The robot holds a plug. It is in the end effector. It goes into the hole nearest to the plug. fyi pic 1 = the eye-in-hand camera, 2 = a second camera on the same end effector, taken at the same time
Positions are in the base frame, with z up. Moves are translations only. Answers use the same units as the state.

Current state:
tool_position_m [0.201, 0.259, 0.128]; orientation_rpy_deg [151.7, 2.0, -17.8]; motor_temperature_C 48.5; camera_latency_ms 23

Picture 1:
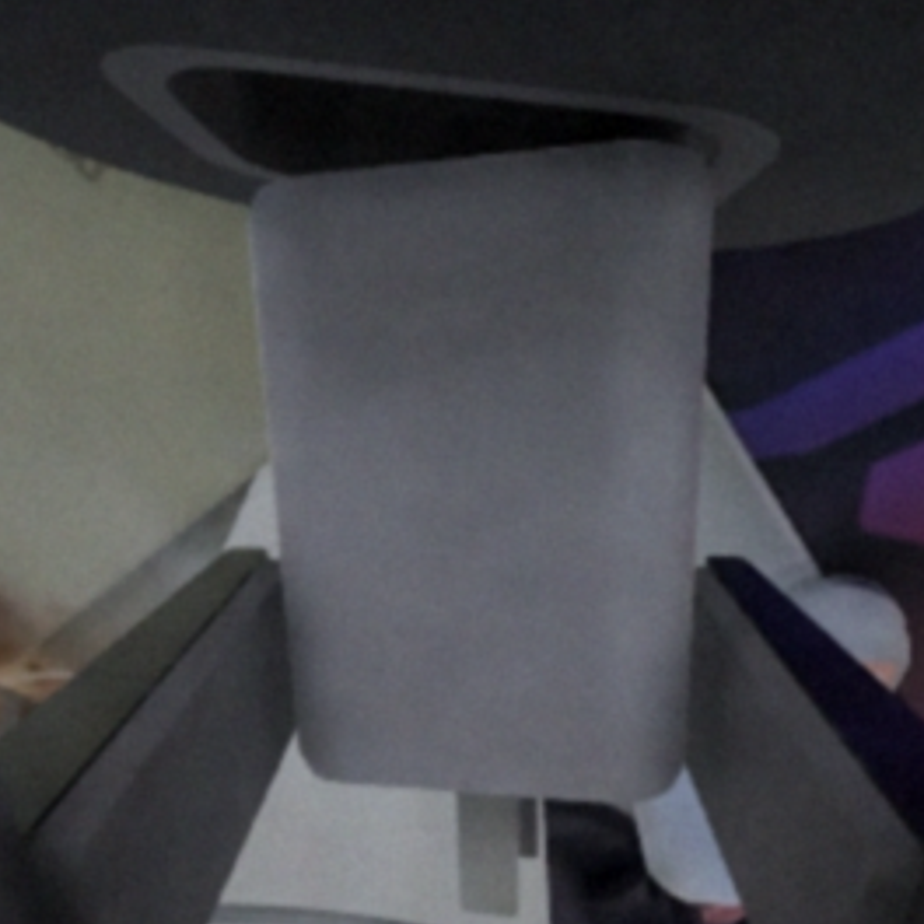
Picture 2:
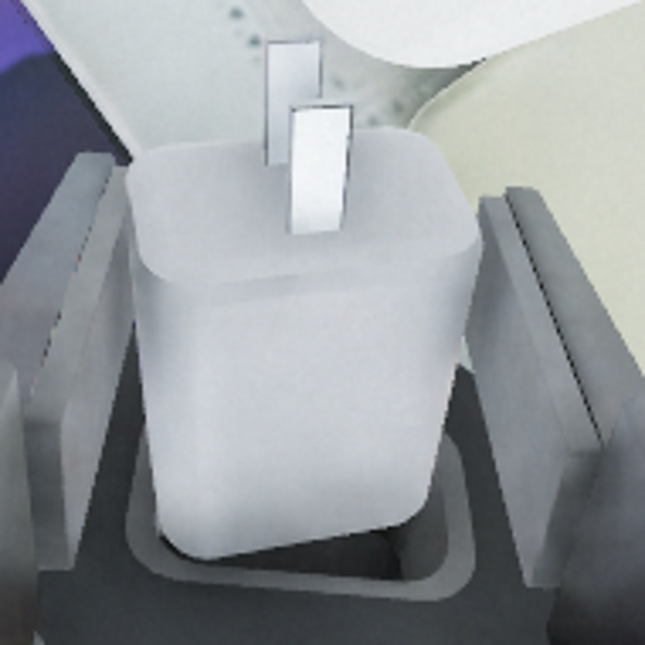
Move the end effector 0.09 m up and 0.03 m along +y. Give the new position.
[0.201, 0.289, 0.218]
